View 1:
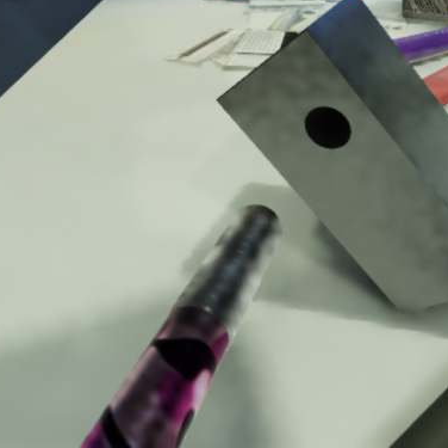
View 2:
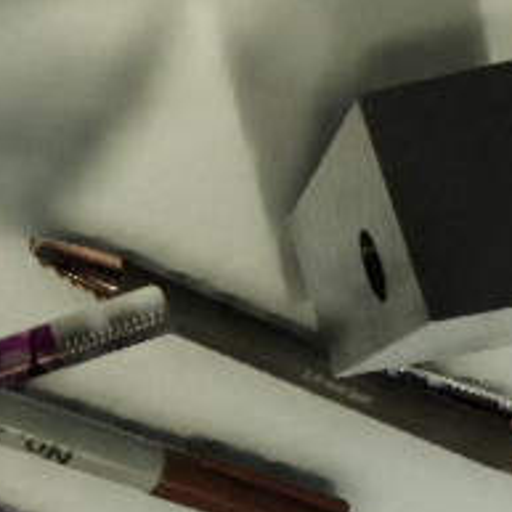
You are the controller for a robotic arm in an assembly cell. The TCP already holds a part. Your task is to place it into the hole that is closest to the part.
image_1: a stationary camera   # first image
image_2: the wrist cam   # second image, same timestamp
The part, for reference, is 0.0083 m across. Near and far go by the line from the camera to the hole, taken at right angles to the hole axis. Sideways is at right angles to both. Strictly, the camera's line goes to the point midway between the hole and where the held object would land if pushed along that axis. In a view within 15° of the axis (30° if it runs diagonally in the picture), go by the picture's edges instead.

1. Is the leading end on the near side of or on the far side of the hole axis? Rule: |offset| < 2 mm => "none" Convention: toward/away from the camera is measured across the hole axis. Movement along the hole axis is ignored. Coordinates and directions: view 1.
none

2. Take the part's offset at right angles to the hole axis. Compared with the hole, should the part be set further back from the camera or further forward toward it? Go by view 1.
Further back

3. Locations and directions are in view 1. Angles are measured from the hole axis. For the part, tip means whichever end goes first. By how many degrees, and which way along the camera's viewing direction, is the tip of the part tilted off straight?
7.9° away from the camera

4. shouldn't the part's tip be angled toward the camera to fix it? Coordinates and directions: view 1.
yes

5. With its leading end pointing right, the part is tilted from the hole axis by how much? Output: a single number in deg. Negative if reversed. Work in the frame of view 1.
-1.9

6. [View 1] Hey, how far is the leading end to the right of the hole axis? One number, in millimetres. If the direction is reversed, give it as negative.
-1.6

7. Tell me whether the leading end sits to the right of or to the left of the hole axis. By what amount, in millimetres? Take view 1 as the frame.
1.6 mm left

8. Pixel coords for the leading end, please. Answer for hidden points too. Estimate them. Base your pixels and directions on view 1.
[260, 222]

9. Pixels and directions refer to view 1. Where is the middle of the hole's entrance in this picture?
[327, 128]

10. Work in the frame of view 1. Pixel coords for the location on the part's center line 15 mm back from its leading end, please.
[212, 305]

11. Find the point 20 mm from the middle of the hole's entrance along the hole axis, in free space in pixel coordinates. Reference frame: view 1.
[295, 182]

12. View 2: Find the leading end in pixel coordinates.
[166, 307]

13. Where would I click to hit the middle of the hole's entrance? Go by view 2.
[372, 265]

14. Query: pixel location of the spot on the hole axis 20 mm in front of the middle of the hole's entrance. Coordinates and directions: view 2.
[243, 291]

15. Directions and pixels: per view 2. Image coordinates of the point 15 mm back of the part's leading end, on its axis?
[77, 337]

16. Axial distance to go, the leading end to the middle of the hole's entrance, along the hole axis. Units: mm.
32.5 mm

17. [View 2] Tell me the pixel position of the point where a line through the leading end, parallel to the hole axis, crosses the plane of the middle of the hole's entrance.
[375, 265]

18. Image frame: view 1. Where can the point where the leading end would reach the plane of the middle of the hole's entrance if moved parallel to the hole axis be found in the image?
[323, 121]

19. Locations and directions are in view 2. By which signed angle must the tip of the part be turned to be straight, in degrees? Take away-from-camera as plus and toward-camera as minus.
-2.4°

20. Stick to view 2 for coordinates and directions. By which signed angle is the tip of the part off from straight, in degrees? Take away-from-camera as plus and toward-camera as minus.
+2.4°

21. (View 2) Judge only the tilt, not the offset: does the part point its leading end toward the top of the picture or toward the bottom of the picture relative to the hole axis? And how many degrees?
7.7 deg up

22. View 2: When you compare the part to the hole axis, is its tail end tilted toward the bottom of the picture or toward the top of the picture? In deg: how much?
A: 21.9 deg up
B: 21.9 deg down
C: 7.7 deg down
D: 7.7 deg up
C
